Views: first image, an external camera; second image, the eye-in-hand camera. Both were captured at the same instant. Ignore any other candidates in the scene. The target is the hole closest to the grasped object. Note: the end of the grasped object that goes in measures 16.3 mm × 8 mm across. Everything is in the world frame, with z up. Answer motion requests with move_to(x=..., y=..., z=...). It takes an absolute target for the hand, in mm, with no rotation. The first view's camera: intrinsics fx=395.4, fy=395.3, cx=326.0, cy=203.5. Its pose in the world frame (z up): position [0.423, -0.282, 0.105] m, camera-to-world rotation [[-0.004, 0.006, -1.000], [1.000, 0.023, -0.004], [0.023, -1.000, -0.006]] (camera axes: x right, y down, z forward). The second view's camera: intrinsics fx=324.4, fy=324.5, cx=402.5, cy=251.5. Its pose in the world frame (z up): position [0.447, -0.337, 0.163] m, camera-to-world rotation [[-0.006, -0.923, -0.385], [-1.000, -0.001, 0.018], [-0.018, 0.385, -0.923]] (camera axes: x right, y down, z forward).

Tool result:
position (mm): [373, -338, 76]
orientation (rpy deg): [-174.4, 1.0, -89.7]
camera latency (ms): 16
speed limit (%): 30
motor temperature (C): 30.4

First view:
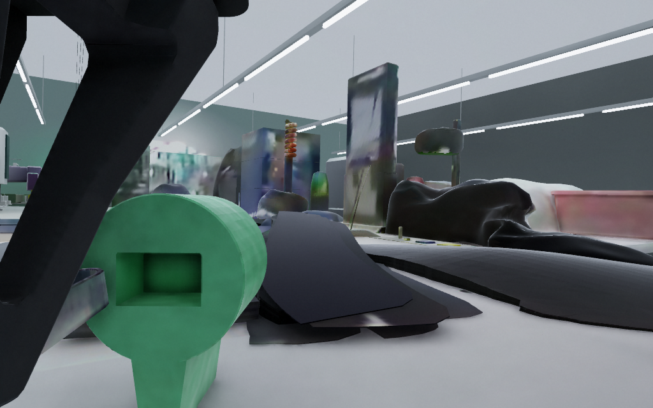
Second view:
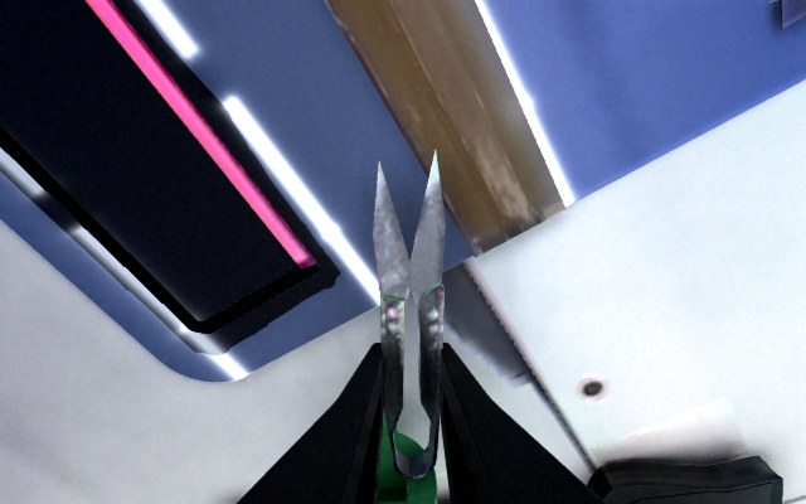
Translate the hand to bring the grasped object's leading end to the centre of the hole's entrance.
move_to(x=365, y=-324, z=76)
